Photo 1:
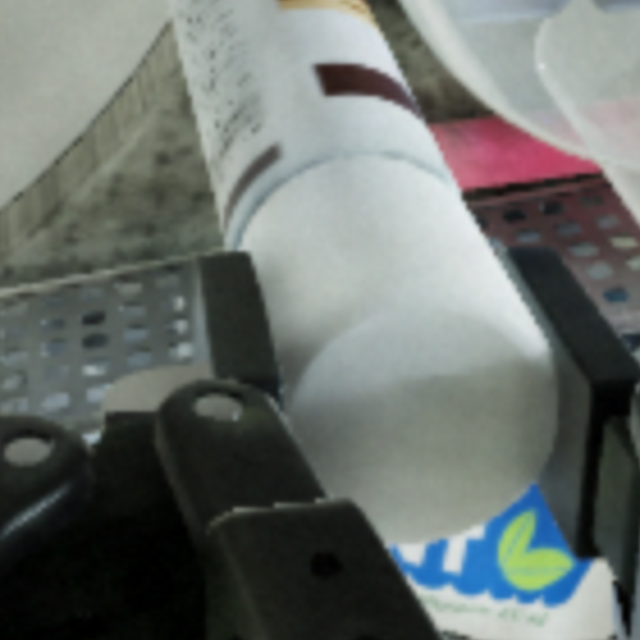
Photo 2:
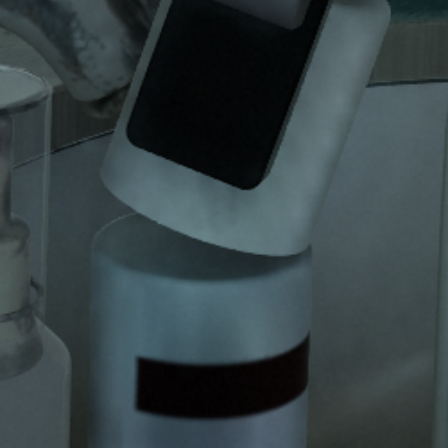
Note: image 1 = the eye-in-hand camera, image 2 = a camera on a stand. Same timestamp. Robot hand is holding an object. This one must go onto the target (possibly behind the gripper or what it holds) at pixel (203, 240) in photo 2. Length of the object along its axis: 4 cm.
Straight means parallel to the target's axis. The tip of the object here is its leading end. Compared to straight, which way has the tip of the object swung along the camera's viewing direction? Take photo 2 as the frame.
Toward the camera
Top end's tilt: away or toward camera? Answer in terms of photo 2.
away
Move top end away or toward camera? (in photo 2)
toward
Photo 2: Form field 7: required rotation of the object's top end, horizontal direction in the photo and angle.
Left, 17°
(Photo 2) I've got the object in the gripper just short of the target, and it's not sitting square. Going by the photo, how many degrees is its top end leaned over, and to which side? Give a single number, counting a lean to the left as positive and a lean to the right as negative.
-17°
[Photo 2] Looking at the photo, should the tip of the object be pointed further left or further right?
It should be pointed further right.
